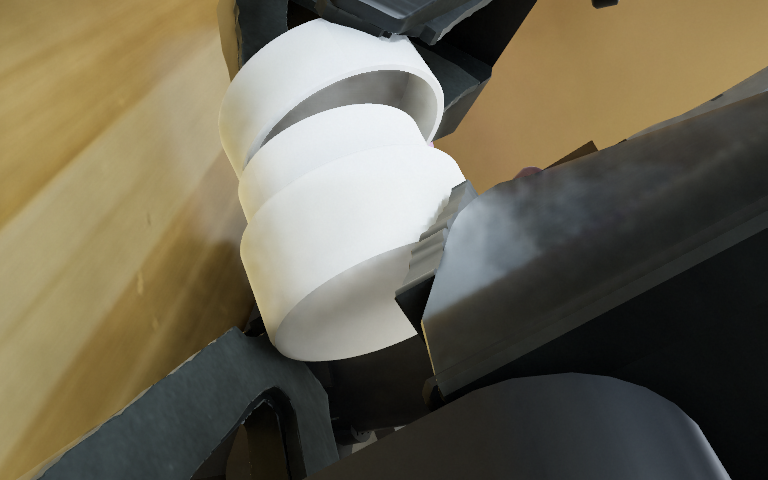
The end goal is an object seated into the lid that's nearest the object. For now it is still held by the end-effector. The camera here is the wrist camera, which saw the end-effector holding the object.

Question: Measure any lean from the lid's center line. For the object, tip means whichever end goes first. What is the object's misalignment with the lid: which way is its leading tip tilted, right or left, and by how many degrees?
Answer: Right, 5 degrees

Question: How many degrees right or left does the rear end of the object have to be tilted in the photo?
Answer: 5° right.
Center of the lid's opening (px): [347, 148]
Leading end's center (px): [331, 169]
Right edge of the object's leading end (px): [418, 128]
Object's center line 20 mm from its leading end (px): [380, 281]
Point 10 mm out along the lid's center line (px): [377, 197]
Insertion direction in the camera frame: [-0.45, -0.78, 0.44]
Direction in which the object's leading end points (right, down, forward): [-0.37, -0.82, 0.43]
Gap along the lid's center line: 2 mm
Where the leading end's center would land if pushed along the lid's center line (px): [326, 160]
